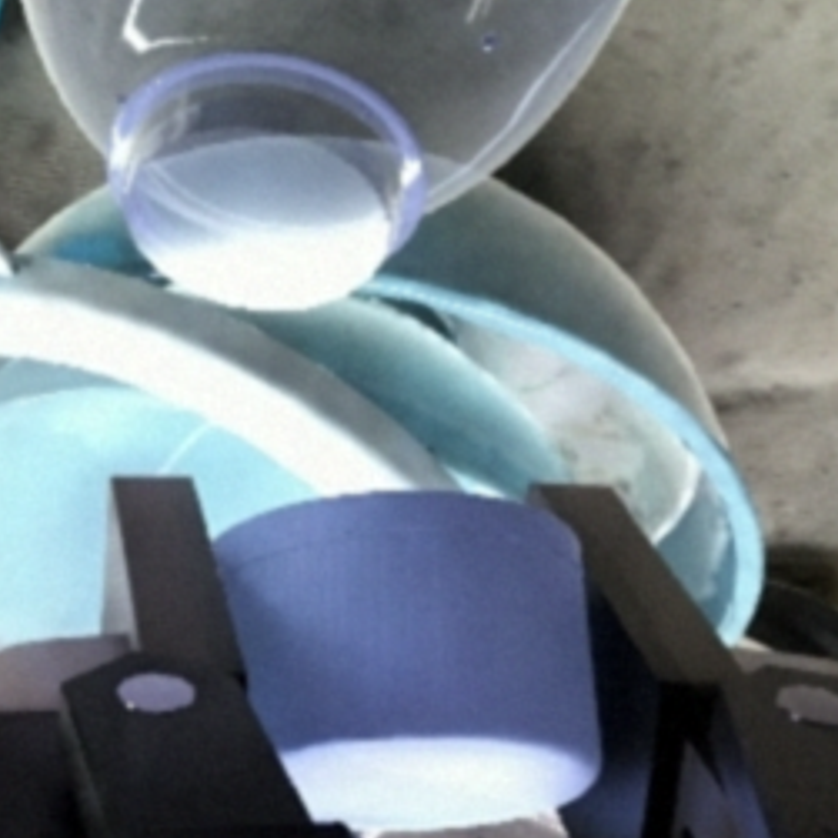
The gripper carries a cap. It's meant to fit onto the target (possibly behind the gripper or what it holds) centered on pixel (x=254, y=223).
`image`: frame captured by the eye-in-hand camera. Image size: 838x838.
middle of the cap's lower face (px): x=386, y=559
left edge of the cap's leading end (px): x=196, y=562
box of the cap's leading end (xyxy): [199, 487, 580, 620]
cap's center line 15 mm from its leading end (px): x=401, y=744
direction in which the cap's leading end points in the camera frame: [0.01, -0.89, 0.46]
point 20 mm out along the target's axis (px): x=222, y=390
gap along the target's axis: 36.3 mm
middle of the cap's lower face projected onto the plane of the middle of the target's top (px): x=425, y=229
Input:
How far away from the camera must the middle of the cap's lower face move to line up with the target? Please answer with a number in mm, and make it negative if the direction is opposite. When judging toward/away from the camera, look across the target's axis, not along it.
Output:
2.6
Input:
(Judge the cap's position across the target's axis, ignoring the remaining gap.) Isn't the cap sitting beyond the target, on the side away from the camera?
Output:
No
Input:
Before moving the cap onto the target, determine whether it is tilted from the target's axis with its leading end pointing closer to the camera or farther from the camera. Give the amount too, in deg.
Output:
closer, 12 deg
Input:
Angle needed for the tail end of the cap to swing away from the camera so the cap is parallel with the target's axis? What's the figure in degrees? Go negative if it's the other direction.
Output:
-12
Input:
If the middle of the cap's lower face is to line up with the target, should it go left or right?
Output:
left
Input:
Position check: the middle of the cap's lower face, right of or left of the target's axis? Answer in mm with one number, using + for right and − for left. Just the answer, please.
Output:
15.6
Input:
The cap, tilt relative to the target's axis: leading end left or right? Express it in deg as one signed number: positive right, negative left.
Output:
-11
